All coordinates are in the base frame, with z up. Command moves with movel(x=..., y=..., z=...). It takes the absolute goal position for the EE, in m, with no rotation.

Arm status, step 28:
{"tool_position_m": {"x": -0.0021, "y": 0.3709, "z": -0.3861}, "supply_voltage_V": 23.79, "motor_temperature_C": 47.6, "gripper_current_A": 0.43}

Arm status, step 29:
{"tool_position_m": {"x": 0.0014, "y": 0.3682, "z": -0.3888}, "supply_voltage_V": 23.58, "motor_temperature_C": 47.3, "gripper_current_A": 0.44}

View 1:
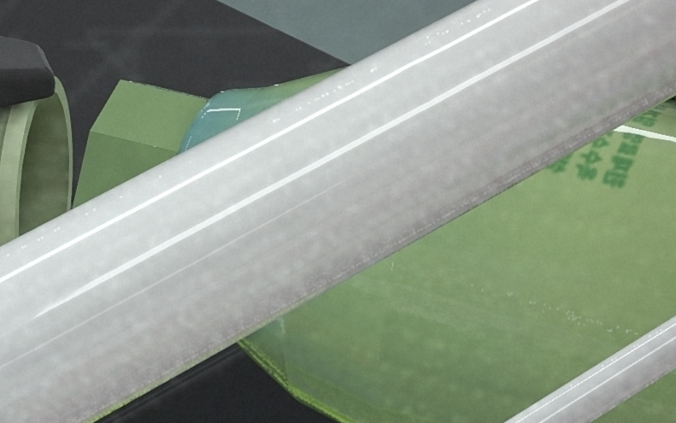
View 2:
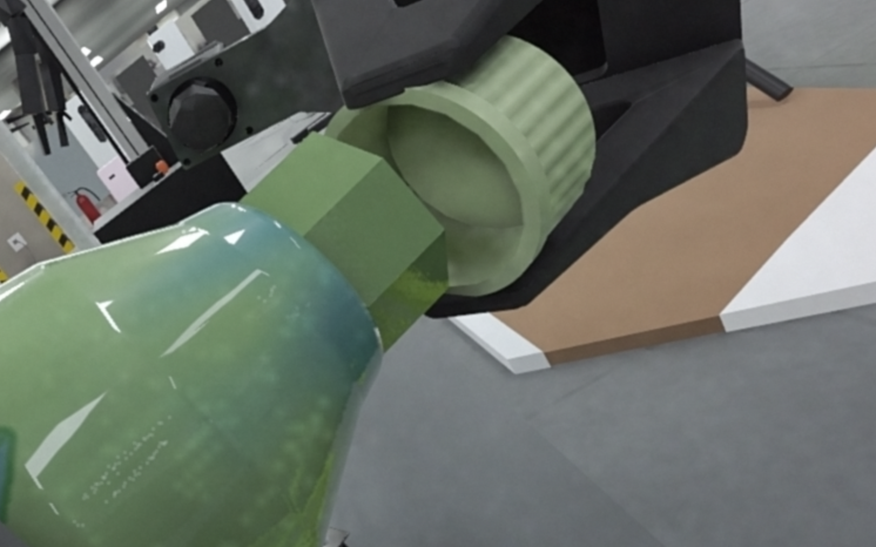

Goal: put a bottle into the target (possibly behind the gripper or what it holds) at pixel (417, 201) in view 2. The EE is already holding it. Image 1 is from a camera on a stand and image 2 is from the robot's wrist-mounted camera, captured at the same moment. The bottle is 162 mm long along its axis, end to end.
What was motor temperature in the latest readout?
47.3 C
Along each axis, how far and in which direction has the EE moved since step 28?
{"x": 0.0035, "y": -0.0027, "z": -0.0027}
